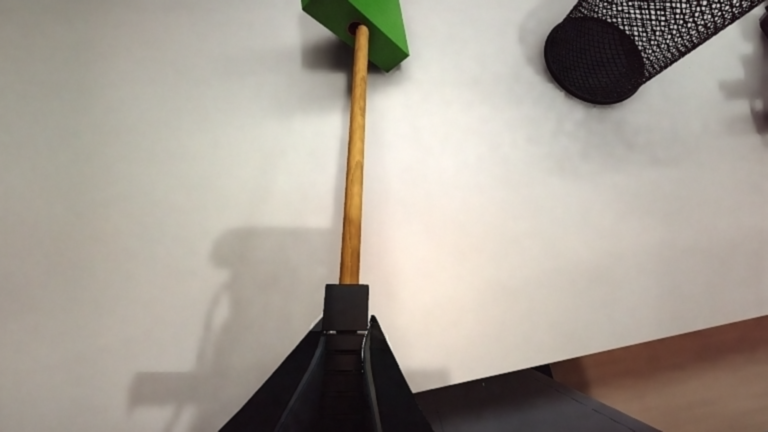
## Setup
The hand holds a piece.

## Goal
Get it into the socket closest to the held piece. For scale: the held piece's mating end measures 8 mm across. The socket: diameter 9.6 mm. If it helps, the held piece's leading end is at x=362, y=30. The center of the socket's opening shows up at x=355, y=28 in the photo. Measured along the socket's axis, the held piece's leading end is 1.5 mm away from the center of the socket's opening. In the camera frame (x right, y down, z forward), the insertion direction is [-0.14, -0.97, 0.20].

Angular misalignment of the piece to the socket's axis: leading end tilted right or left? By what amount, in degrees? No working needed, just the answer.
right, 8°
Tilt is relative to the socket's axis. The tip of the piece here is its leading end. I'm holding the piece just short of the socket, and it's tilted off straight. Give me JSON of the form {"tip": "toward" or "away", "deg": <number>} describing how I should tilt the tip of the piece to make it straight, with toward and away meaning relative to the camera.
{"tip": "toward", "deg": 11}
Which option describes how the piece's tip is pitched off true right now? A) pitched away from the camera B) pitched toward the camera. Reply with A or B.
A
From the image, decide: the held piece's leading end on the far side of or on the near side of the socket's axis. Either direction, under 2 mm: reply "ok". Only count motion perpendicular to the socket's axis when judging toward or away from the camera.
ok
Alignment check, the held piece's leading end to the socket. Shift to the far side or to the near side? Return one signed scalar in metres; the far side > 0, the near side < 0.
-0.0005
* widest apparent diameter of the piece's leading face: 14 px
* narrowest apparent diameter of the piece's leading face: 12 px
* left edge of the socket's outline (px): x=348, y=30
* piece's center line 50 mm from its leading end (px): x=359, y=90
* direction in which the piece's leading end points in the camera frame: [0.00, -0.93, 0.37]
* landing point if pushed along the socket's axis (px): x=362, y=28
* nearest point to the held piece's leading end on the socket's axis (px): x=356, y=30
